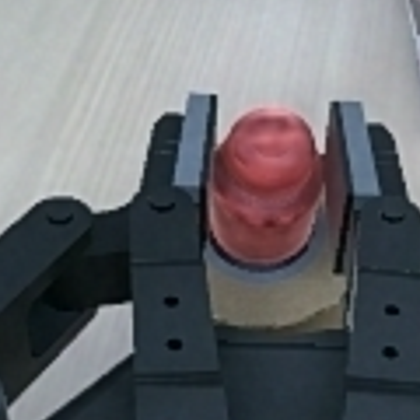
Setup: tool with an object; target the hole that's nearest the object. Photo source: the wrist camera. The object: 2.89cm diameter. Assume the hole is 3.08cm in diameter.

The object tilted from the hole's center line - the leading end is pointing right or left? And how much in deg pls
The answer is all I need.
left, 1°
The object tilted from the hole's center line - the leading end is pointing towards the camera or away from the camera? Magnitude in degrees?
away, 12°
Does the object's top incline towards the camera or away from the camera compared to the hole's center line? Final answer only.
towards
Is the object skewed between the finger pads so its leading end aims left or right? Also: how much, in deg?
right, 1°
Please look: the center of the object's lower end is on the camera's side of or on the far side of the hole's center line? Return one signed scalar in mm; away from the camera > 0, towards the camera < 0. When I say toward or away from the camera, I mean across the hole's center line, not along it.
-0.3
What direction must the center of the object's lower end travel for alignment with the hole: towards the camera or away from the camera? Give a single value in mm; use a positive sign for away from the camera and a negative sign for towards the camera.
0.3
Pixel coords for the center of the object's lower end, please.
x=261, y=216
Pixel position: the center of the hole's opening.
x=260, y=225
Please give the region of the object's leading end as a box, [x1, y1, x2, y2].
[210, 169, 313, 265]
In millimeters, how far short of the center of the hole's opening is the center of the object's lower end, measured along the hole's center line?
5.5 mm
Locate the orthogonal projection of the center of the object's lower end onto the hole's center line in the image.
x=260, y=215
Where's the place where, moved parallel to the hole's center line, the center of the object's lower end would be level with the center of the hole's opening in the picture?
x=261, y=226
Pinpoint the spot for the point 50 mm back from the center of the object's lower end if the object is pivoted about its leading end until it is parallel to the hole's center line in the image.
x=268, y=106
